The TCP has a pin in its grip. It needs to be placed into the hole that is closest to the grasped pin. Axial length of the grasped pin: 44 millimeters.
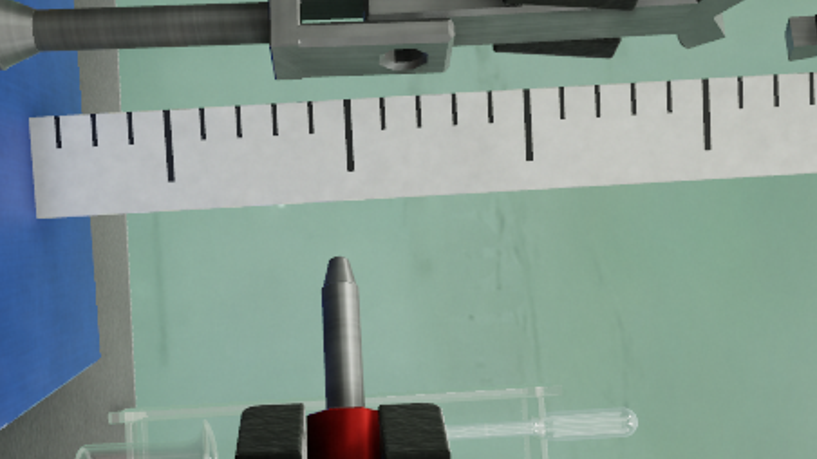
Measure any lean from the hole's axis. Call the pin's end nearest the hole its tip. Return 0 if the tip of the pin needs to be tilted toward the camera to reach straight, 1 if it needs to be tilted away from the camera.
0

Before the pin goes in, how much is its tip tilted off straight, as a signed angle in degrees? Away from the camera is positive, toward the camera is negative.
+6°

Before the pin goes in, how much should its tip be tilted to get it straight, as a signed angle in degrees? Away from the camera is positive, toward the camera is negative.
-6°

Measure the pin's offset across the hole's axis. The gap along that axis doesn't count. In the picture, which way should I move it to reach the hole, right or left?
right

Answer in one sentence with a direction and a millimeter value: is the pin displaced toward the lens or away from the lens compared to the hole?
It is displaced 5 mm toward the lens.

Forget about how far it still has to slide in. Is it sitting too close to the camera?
Yes
